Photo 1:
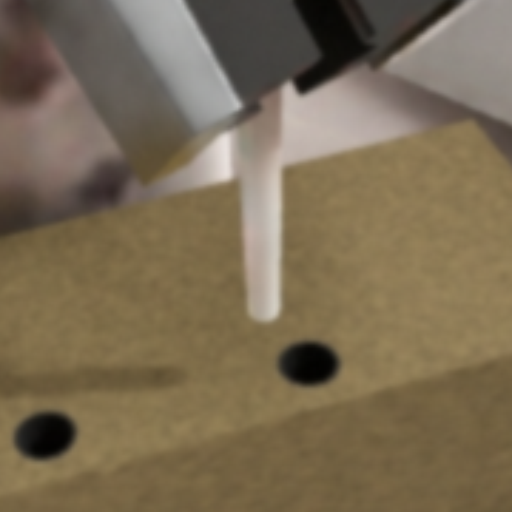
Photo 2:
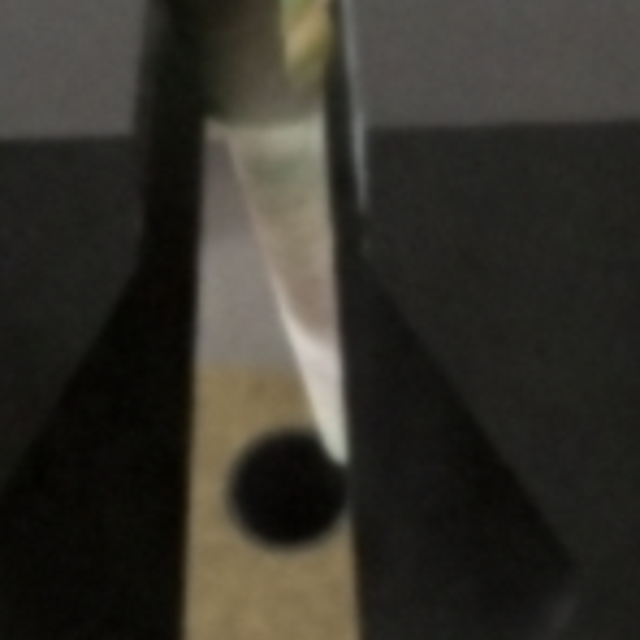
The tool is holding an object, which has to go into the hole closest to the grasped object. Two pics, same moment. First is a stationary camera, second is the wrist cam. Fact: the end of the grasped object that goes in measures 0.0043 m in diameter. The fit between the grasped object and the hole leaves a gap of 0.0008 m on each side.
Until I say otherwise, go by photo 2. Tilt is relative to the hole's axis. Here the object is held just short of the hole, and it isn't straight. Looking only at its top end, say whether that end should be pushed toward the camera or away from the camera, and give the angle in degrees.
Toward the camera, 2°
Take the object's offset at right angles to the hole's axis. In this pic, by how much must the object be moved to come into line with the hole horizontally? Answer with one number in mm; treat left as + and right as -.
+3.9 mm
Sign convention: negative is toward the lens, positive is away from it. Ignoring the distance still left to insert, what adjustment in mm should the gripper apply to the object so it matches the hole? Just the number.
2.5
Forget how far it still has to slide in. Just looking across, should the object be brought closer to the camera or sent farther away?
farther away
